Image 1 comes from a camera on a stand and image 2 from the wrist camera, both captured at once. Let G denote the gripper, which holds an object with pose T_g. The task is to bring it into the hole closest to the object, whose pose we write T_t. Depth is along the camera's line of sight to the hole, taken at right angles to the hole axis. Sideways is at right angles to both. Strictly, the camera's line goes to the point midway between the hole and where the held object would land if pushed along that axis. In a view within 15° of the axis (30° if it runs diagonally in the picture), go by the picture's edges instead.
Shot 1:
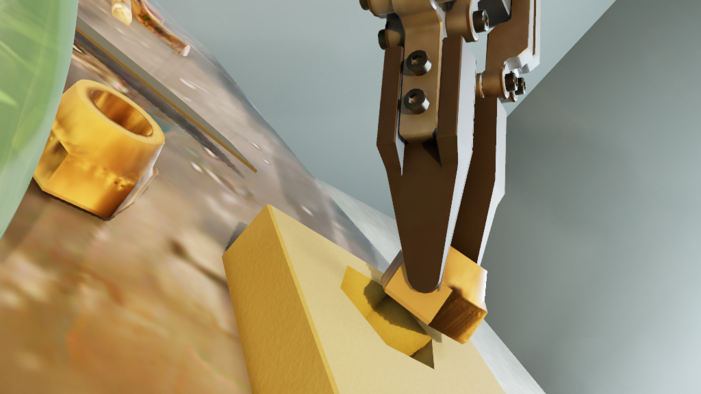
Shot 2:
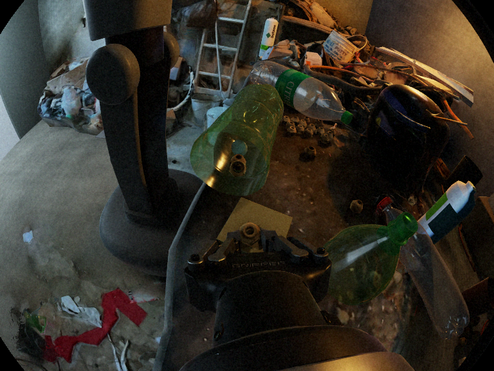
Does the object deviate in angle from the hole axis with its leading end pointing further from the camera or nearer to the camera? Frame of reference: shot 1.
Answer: nearer
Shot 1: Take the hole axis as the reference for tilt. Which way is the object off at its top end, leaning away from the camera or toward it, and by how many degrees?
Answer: Away from the camera, 9°
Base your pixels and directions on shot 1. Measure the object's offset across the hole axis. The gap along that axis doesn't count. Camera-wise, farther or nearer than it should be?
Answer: Farther
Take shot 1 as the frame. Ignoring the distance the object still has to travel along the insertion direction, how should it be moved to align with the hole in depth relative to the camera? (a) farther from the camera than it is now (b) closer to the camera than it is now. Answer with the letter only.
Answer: b
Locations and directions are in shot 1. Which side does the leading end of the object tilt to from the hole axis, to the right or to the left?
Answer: right
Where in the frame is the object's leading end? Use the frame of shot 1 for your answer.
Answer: (419, 312)
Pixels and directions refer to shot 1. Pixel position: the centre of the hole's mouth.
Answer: (388, 314)
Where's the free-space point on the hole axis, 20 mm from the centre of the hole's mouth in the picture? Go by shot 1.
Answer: (445, 256)
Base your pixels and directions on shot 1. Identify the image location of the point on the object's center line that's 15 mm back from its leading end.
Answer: (453, 263)
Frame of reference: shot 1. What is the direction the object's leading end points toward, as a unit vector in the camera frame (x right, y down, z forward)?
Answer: [-0.57, 0.82, 0.02]
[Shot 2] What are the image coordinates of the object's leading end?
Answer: (249, 235)
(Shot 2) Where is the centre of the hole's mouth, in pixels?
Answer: (257, 237)
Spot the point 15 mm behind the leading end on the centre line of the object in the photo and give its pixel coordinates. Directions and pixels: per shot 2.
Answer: (249, 231)
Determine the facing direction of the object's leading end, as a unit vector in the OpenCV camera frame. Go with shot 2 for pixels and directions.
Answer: [-0.02, 0.50, 0.86]
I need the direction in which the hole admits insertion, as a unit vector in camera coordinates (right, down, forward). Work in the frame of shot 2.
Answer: [-0.10, 0.67, 0.74]
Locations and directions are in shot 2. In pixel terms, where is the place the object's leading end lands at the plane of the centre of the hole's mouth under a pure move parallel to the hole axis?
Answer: (249, 236)
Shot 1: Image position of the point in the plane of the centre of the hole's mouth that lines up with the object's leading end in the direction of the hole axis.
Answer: (410, 321)
